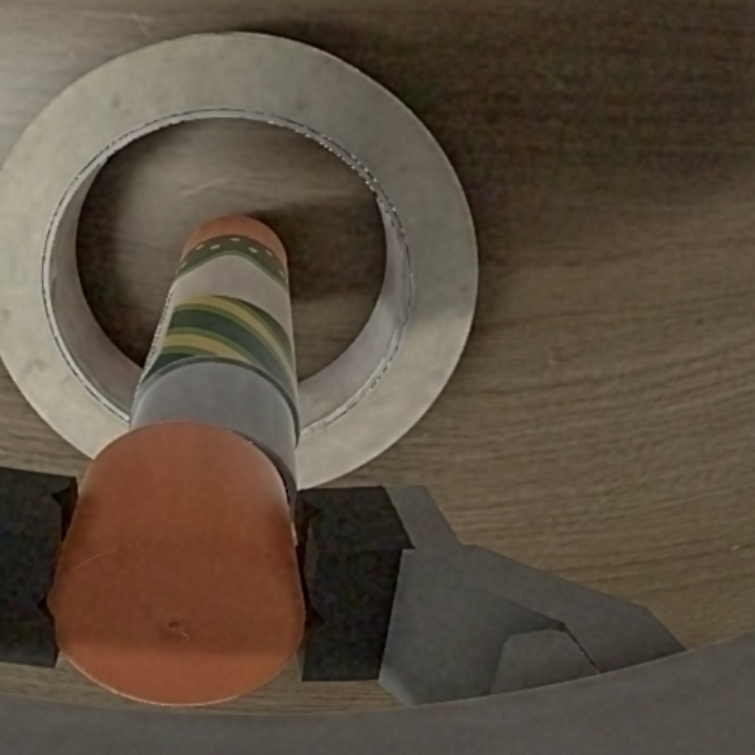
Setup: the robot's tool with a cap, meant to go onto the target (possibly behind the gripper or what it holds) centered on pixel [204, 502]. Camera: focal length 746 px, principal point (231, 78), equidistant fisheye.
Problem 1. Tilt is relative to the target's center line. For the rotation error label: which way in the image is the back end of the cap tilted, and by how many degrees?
Right, 3°
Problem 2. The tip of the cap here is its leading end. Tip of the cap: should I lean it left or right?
Right.
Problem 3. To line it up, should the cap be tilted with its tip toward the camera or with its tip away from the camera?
Tilt it 6° with its tip toward the camera.
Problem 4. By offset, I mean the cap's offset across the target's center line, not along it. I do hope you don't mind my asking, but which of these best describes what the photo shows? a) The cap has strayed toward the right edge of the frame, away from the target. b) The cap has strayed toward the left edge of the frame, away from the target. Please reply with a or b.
b
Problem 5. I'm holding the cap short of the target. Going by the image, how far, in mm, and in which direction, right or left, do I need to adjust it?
2.7 mm, right
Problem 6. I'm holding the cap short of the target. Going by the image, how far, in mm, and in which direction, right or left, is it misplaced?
2.7 mm, left
